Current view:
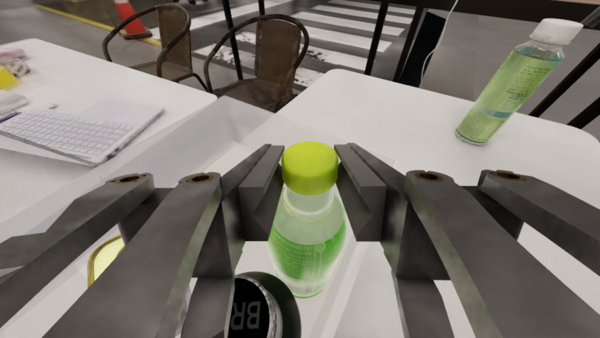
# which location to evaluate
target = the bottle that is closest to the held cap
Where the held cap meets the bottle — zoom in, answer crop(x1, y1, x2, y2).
crop(270, 130, 370, 230)
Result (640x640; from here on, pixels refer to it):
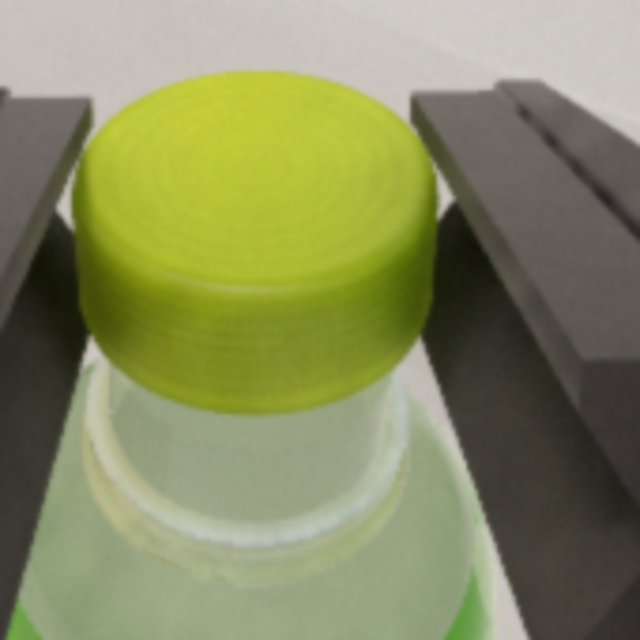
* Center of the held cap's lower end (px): x=254, y=282
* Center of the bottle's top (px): x=253, y=326
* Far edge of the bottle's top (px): x=262, y=219
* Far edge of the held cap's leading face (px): x=264, y=172
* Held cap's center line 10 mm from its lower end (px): x=253, y=194
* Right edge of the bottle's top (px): x=402, y=339
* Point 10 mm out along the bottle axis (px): x=260, y=250
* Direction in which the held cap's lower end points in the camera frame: [0.04, 0.74, 0.67]
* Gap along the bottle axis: 2.8 mm
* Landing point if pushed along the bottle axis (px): x=252, y=302
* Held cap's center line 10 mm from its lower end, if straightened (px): x=260, y=202

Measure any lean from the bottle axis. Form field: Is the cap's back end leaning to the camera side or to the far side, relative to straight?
The back end leans 6° to the far side.

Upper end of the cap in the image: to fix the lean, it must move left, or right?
right

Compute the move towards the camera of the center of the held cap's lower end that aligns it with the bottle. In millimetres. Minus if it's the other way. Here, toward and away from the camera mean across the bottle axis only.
2.7

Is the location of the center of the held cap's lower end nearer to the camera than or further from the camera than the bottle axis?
Further
